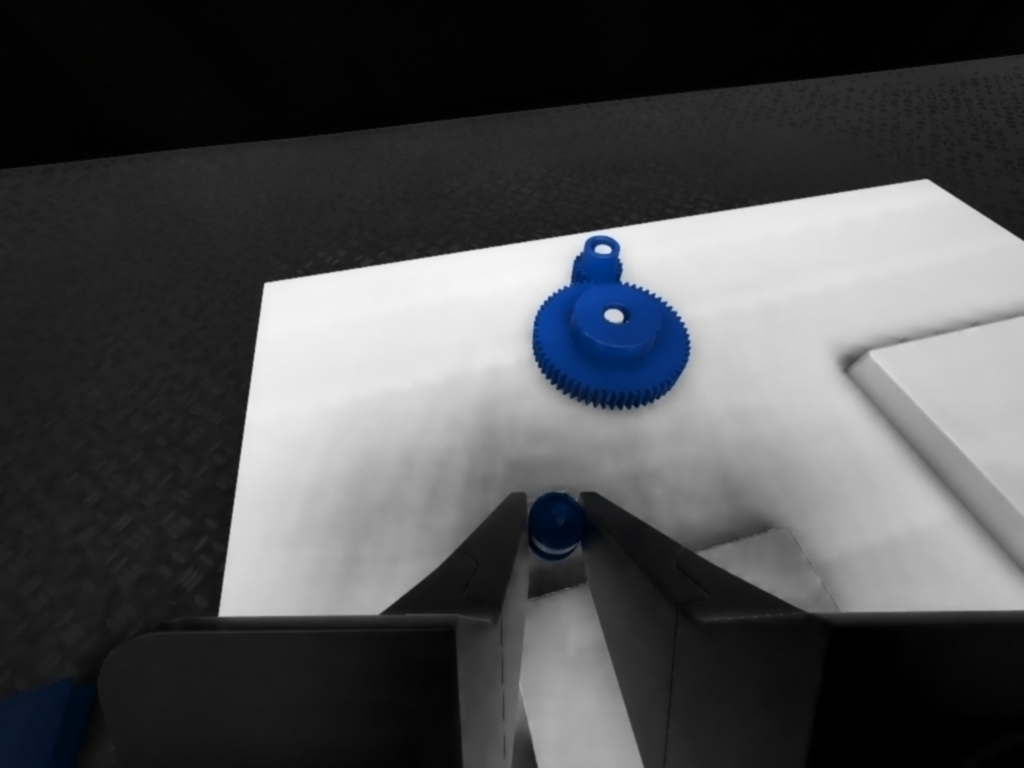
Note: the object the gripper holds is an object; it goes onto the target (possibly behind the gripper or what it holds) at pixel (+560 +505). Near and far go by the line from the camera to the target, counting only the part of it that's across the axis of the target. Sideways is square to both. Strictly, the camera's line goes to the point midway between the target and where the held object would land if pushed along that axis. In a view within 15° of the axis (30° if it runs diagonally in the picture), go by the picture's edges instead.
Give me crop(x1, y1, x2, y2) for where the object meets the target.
crop(490, 470, 630, 610)
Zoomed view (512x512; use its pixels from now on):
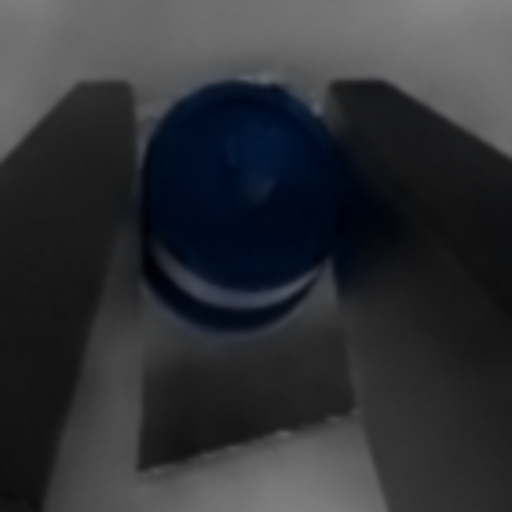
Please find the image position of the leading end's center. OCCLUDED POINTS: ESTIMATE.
(224, 233)
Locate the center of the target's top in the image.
(257, 128)
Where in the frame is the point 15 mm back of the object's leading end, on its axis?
(245, 181)
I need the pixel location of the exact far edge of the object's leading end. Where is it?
(255, 140)
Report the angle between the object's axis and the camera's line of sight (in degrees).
14
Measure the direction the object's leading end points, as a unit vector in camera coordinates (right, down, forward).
[-0.01, 0.54, 0.84]
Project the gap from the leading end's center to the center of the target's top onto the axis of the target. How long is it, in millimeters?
2 mm
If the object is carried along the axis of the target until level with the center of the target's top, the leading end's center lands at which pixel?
(221, 241)
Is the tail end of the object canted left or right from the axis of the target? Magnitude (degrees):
1° right
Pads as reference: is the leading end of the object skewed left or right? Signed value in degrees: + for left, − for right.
+1
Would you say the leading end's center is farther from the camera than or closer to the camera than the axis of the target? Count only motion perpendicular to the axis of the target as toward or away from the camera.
Closer
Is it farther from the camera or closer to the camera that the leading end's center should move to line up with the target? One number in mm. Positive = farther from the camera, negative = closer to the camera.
+9
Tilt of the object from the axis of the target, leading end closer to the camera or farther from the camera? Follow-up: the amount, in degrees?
1° farther
